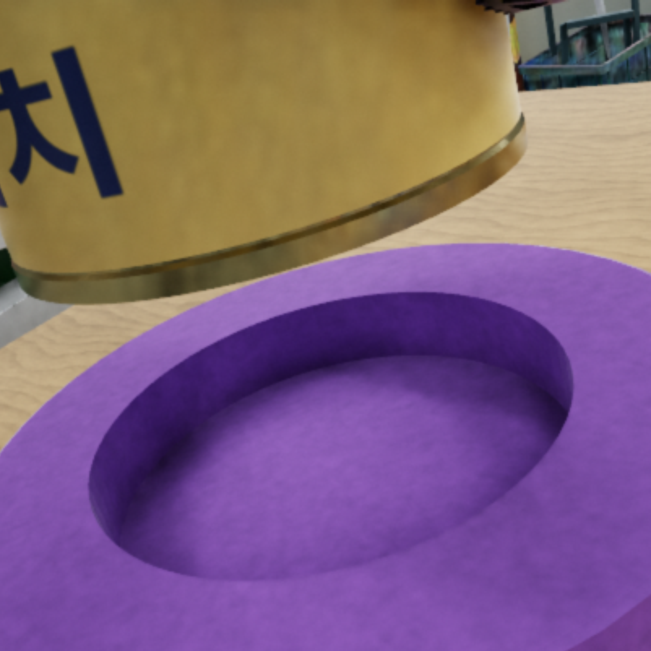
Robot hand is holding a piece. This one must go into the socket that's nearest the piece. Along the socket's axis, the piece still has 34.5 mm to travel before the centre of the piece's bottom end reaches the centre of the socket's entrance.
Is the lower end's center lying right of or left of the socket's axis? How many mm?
right, 1.6 mm
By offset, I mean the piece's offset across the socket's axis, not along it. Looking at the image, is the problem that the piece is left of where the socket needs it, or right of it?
It's right of it.
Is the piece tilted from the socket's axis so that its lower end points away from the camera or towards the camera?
towards
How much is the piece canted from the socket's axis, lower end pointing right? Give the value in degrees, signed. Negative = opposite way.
-1
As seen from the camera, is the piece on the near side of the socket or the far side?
far
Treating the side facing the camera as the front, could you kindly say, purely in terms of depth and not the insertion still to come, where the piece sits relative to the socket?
Behind it
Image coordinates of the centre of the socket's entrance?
[317, 406]
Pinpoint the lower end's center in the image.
[263, 197]
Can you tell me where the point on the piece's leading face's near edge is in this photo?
[288, 270]
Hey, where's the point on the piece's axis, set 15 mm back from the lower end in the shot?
[235, 95]
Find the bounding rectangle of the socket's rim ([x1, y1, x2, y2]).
[89, 292, 571, 579]
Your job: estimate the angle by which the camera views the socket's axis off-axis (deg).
60 degrees
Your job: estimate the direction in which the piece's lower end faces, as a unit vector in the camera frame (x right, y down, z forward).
[0.27, 0.89, 0.37]
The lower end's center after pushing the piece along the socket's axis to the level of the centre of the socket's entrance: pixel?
[323, 393]
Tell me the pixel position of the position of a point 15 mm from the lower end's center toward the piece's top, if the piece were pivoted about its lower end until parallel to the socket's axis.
[233, 97]
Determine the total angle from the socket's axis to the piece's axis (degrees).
4 degrees
